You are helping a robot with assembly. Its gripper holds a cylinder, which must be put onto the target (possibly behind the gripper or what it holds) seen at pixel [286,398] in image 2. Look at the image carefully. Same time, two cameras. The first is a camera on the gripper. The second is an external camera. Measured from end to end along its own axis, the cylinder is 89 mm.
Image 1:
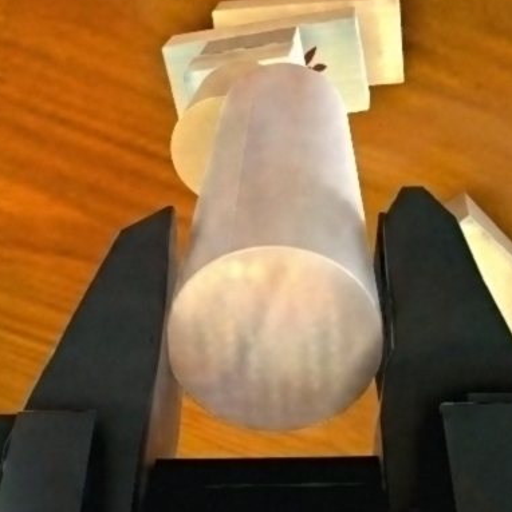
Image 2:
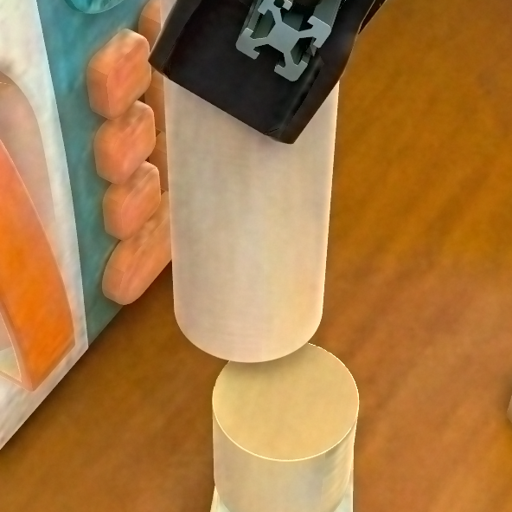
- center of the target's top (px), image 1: (229, 152)
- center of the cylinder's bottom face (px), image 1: (283, 123)
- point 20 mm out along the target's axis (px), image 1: (215, 186)
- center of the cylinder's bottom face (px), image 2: (248, 307)
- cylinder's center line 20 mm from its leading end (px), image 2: (249, 237)
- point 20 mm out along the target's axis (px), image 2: (289, 339)
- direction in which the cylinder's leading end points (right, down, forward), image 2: [-0.12, 0.64, 0.76]
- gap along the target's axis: 8.1 mm
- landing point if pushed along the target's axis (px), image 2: (248, 331)
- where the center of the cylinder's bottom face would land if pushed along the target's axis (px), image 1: (286, 111)
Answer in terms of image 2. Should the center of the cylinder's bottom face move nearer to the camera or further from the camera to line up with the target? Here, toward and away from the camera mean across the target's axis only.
nearer
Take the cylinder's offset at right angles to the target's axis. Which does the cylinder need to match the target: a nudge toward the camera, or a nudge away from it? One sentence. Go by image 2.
It needs a nudge toward the camera.
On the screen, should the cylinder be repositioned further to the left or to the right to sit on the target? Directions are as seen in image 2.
It should be repositioned further to the right.
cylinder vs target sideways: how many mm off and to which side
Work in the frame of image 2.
8.1 mm, left
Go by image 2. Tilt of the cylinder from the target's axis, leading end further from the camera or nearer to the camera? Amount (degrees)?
nearer, 5 degrees
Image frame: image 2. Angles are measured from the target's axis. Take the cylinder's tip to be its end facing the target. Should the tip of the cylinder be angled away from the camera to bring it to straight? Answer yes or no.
yes
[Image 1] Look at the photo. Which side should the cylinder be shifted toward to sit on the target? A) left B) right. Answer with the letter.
A
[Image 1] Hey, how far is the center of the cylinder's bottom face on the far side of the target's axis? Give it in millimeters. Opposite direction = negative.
-15.2
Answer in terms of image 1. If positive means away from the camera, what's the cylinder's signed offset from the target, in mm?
-15.2 mm
